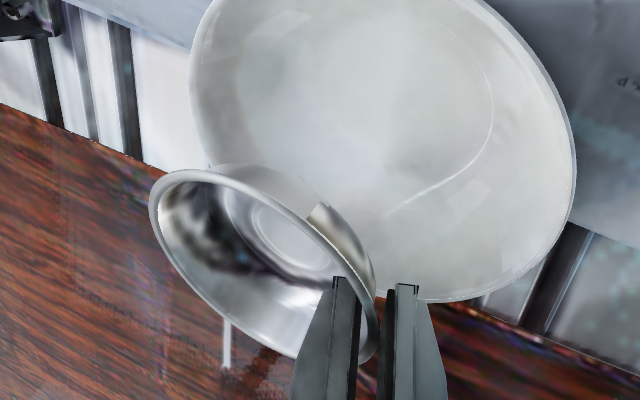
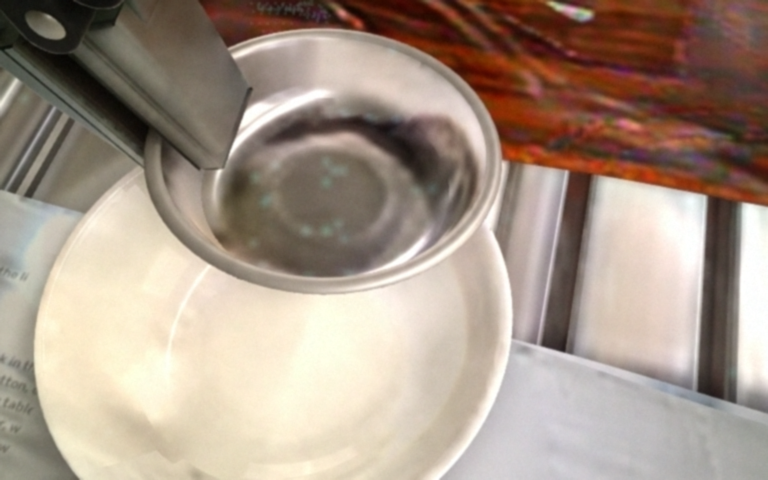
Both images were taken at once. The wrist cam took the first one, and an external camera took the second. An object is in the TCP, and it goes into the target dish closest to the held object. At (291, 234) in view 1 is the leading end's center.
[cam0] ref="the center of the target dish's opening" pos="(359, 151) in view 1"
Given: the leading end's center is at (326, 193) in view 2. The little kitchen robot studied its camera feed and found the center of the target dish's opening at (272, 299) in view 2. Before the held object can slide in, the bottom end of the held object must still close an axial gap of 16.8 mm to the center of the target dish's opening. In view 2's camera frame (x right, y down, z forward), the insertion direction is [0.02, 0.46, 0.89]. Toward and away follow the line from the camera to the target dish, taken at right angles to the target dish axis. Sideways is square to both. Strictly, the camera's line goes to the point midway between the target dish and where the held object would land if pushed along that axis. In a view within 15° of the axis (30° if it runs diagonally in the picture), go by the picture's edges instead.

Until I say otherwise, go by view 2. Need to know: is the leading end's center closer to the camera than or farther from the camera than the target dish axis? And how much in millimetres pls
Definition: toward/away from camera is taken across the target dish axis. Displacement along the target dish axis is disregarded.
12 mm farther
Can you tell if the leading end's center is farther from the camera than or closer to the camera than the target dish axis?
Farther
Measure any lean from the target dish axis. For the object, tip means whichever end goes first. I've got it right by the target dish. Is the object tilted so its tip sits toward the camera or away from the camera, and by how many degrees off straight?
Tip toward the camera, 6°
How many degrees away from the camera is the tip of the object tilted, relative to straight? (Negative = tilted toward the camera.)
-6°
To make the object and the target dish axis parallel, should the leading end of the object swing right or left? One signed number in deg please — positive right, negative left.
7
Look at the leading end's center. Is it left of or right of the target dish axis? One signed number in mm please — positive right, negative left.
17
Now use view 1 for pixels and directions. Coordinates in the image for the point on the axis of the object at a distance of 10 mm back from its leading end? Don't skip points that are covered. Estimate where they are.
(269, 262)
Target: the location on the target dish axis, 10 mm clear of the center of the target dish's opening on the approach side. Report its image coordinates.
(341, 173)
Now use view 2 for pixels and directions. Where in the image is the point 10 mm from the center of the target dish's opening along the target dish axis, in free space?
(264, 280)
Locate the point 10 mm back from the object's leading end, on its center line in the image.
(326, 160)
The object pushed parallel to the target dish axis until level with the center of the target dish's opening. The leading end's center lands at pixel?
(334, 232)
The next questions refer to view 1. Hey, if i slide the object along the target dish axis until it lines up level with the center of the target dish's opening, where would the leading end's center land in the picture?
(323, 196)
